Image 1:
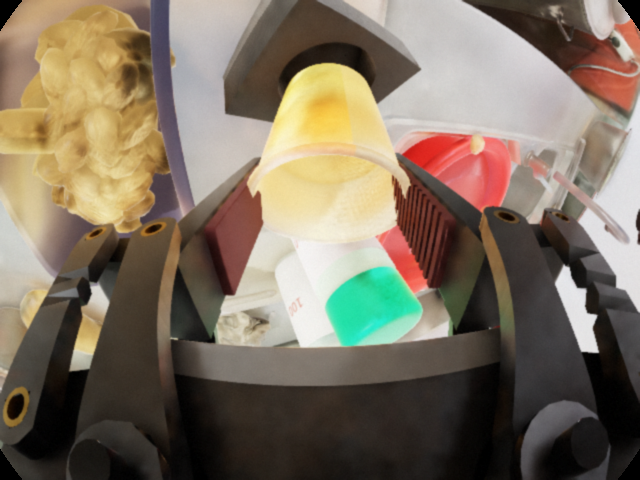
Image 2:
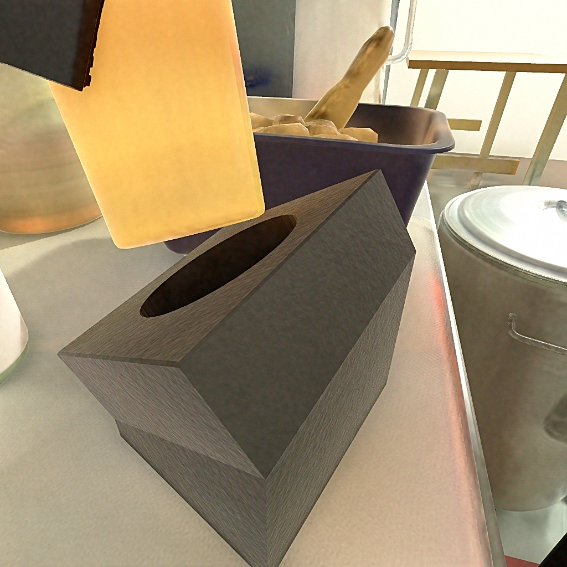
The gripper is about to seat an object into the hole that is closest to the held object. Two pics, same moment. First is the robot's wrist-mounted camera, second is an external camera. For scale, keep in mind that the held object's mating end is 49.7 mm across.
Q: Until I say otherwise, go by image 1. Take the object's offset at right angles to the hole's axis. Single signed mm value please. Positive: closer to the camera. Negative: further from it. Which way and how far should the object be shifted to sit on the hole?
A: 2
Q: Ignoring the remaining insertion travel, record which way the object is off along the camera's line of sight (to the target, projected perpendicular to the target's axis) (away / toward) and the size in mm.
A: Away, 2 mm
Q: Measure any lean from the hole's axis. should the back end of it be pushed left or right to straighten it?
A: right
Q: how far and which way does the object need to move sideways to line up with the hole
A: 3 mm right
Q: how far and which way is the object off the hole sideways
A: 3 mm left
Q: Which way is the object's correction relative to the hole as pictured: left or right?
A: Right
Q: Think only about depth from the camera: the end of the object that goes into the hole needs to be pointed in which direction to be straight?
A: Toward the camera
